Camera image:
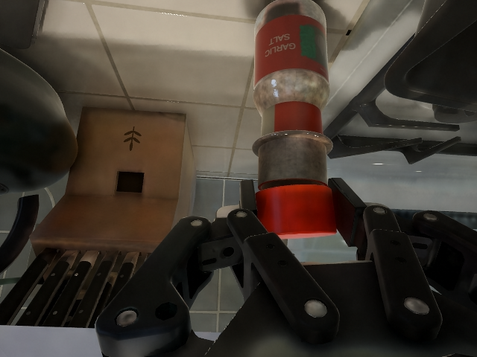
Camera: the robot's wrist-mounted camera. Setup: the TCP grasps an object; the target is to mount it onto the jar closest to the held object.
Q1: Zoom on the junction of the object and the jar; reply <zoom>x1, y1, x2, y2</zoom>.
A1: <zoom>230, 140, 360, 270</zoom>
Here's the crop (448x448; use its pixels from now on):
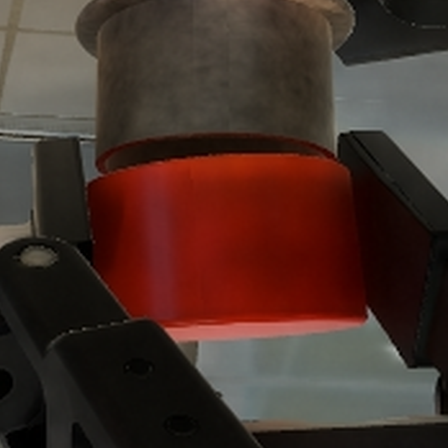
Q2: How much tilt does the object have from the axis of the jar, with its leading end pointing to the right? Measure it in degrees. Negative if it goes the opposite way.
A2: -4
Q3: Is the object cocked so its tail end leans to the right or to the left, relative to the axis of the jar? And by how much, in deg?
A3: right, 4 degrees
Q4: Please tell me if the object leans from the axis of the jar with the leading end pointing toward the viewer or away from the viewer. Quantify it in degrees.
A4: toward, 2 degrees
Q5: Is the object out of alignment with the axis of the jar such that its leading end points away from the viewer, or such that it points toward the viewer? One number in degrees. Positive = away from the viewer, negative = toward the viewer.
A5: -2
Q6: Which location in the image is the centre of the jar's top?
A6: [214, 166]
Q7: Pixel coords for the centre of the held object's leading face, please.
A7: [211, 184]
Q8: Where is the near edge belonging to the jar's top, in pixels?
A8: [213, 132]
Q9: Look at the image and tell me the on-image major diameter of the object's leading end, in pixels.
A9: 272 px
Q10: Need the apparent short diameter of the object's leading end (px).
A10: 53 px
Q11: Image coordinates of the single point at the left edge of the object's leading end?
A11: [79, 194]
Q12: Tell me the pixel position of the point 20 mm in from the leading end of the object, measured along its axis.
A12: [222, 310]
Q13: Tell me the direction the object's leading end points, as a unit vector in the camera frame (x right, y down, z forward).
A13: [-0.04, -0.97, 0.26]
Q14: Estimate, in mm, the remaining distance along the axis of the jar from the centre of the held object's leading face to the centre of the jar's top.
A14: 2.4 mm
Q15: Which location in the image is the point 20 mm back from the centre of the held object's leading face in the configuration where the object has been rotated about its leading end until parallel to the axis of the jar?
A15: [213, 309]
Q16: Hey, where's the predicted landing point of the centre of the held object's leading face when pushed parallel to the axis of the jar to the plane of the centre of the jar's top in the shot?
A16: [210, 169]
